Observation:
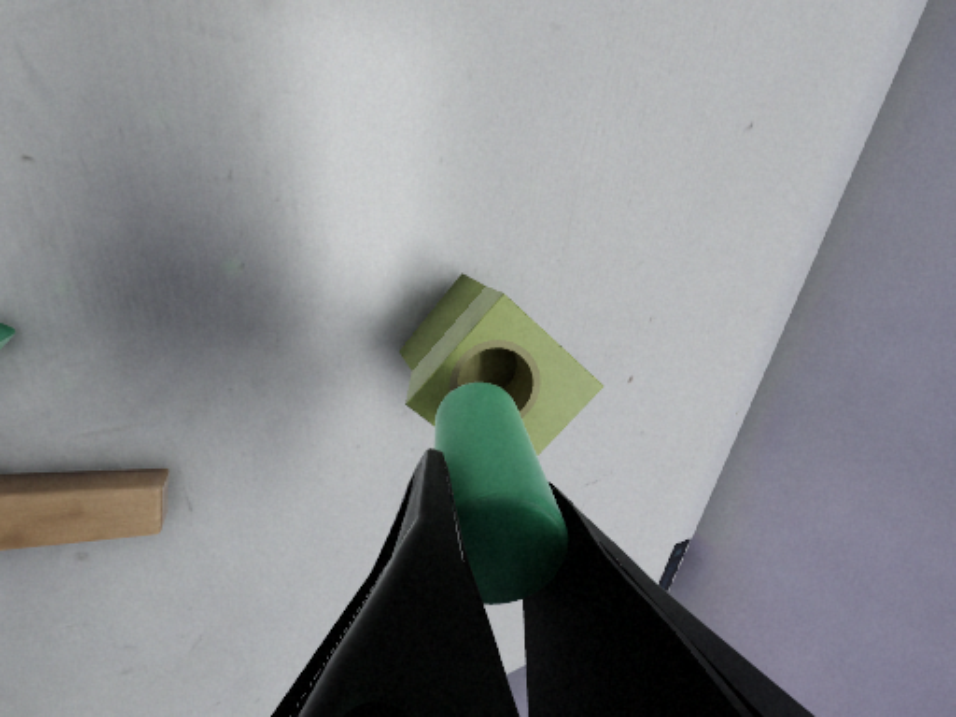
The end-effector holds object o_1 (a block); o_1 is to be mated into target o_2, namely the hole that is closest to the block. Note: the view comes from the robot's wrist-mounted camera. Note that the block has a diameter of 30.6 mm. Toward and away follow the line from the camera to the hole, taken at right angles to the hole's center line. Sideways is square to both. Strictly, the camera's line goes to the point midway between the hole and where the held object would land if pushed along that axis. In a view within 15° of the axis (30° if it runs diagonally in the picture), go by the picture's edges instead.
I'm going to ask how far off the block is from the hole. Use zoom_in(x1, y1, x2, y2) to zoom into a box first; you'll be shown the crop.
zoom_in(320, 310, 660, 650)
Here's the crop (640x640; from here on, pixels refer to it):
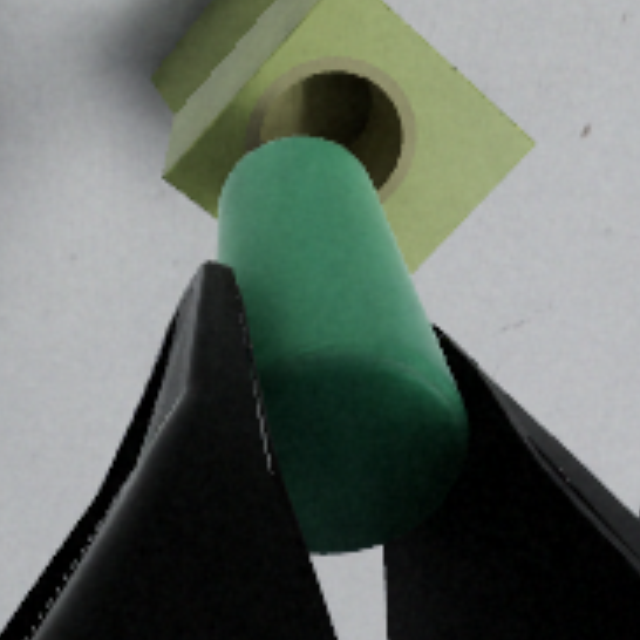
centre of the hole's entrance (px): (331, 142)
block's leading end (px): (296, 205)
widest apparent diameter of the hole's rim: 147 px
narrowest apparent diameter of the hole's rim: 136 px
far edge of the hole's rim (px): (355, 205)
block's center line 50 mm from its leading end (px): (328, 388)
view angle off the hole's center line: 20°
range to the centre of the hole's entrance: 16.2 cm
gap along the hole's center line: 23.5 mm
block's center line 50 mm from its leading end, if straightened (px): (340, 359)
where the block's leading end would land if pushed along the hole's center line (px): (285, 164)
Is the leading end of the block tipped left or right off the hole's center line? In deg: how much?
right, 3°
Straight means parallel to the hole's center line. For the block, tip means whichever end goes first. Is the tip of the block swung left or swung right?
It's swung right.
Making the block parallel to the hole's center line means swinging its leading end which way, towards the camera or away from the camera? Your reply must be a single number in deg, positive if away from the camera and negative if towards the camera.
+4
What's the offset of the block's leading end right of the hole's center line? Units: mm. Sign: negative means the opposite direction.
-11.7
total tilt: 5°
